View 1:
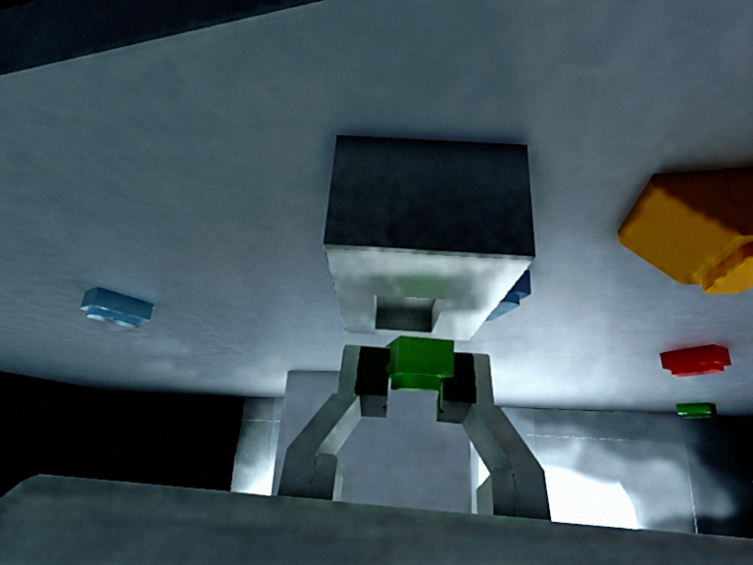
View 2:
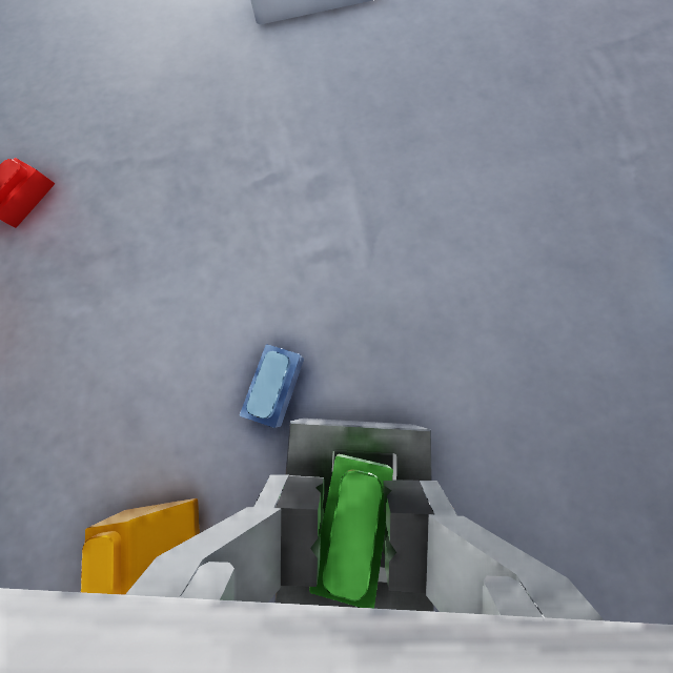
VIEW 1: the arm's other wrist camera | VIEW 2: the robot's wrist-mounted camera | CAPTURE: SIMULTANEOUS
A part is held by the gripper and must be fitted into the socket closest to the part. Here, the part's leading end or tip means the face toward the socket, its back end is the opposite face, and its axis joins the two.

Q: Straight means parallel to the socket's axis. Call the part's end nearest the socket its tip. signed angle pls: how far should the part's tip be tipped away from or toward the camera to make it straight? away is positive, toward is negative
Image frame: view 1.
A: +6°
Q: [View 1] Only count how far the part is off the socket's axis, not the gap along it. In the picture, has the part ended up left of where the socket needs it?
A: No
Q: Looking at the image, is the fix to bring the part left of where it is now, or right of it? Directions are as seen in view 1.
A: The fix is to bring it left.
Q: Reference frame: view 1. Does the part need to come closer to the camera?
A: Yes.
